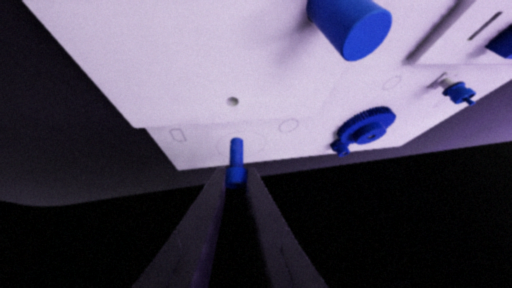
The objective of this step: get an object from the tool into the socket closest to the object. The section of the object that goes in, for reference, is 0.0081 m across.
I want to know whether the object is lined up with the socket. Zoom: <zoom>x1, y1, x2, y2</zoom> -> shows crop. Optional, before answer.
<zoom>170, 60, 310, 200</zoom>
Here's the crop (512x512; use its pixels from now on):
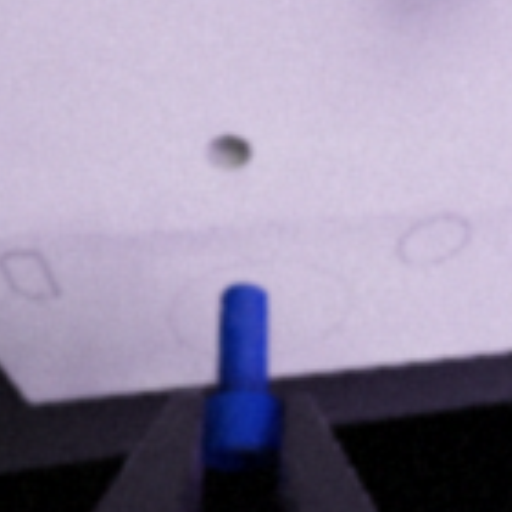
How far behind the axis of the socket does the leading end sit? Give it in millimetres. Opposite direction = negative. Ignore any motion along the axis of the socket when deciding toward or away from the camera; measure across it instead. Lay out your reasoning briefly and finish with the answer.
Leading end at (244,296), socket at (228,154)
Gap along the axis ≈ 32.8 mm
Pushed straight in, it lands at (227,162)
Its miss has a component of 8.2 px away from the viewer
Scale that way ≈ 3.79 px/mm
Offset = 8.2 / 3.79 = 2.2 mm
So: +2.2
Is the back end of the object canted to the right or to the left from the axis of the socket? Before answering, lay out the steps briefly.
Leading end at (244,296)
20 mm back along its center line: (242,404)
If it were straight, that would be at (258,404)
The difference has a component of 15.6 px to the left
At about 6.58 px/mm, that's 15.6 / 6.58 = 2.4 mm
Its back end leans asin(2.4 / 20) = 7° that way, so its leading end points to the right
So: Left
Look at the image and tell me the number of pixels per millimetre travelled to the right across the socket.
5.1
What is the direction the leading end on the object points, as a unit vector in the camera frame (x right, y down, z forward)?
[-0.05, -0.84, 0.55]
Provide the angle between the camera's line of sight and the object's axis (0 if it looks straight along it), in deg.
56°
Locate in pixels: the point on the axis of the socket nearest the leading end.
(245,289)
